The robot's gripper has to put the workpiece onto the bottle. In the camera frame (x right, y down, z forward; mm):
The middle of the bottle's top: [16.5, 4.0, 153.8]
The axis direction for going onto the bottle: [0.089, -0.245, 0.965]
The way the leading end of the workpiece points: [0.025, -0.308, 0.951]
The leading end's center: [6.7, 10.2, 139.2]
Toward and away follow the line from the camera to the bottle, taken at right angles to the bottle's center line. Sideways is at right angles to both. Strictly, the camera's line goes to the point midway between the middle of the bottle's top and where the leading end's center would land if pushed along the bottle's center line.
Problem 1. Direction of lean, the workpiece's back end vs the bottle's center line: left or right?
Right
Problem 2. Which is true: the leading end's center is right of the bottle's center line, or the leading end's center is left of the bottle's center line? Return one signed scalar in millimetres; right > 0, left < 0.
-8.3
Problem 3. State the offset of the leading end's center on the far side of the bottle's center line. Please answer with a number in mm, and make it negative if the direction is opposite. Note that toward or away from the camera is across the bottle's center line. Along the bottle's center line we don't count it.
+2.6
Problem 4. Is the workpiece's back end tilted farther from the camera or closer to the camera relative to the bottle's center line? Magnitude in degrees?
4 degrees farther
